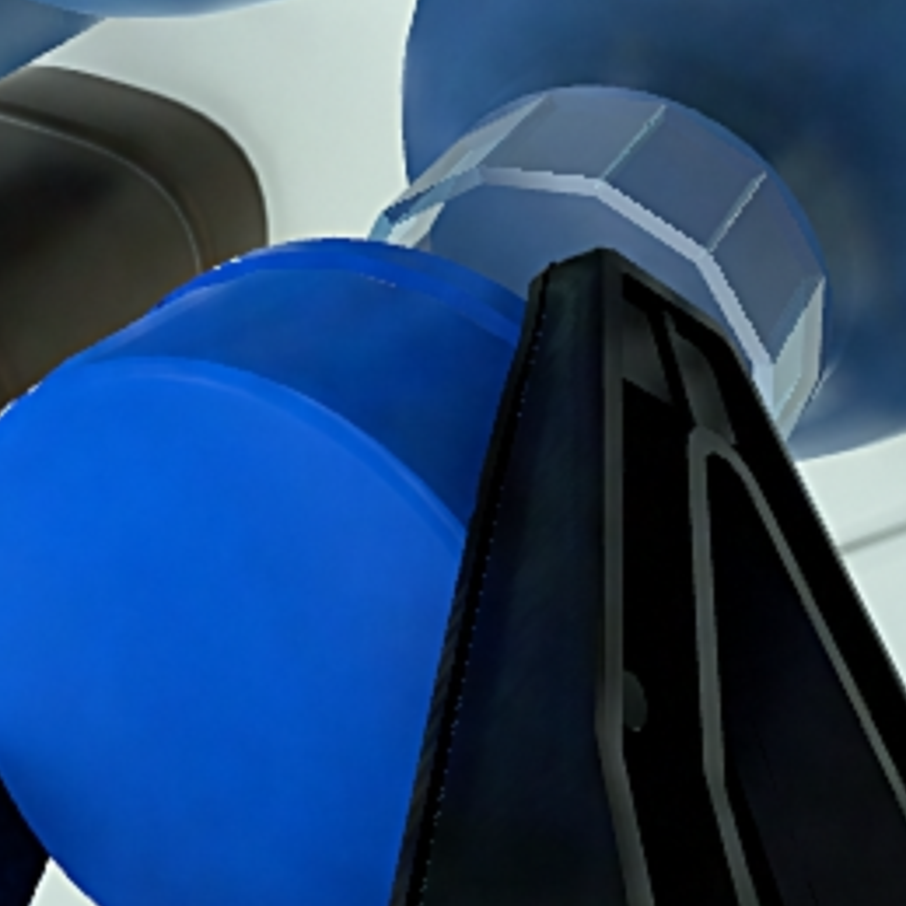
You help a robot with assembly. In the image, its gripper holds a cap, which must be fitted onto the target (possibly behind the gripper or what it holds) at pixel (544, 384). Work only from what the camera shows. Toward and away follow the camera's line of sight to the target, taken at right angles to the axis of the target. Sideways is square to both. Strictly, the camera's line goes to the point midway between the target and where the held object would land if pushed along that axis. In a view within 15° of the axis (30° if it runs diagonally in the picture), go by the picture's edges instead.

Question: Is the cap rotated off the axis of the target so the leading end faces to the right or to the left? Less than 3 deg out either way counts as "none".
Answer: right
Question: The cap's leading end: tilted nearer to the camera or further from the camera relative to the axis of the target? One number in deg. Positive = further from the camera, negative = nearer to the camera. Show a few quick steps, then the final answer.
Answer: If it were straight, the cap would be seen about 44° from end-on
It's seen about 39° from end-on
Its back end leans 44 - 39 = 5° nearer to the camera, so its leading end points further from the camera
Final answer: 5
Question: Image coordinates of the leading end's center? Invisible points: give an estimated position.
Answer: (380, 566)
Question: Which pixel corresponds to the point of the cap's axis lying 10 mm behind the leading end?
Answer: (301, 636)
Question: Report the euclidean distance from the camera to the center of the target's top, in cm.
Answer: 13.8 cm
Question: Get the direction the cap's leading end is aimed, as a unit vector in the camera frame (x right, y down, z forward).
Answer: [0.48, -0.34, 0.81]
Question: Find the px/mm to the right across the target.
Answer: 12.9
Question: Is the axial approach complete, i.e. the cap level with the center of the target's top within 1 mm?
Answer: no
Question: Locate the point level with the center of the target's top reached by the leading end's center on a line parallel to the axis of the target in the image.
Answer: (547, 354)
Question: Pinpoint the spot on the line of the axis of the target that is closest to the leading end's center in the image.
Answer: (378, 599)
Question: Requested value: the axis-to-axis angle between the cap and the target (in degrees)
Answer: 9
